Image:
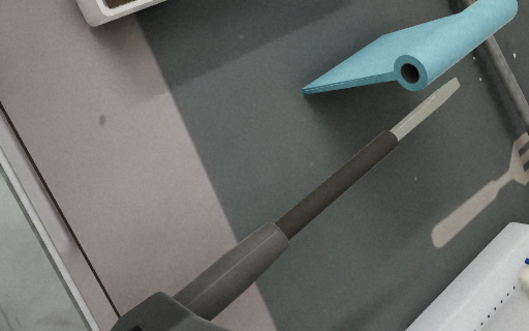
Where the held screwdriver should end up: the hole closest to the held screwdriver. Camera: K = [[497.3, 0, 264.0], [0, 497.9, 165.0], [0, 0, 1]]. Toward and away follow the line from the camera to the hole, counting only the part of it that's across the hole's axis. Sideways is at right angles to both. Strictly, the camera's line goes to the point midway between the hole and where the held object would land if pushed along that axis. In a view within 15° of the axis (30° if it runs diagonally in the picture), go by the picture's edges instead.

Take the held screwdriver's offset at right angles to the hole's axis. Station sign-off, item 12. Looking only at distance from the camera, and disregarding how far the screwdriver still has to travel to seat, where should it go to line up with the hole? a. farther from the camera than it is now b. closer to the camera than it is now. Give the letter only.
a
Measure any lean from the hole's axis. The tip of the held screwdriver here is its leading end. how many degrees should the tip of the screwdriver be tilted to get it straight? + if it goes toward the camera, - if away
-15°
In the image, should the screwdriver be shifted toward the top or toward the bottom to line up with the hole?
Toward the top
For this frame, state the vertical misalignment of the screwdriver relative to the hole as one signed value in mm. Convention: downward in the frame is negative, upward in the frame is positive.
-11.4 mm
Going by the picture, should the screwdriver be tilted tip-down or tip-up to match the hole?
tip-down
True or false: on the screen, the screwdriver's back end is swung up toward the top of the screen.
False
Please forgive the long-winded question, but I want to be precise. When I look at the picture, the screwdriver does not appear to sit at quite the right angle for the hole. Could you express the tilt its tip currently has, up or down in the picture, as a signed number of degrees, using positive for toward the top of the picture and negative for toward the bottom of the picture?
+2°
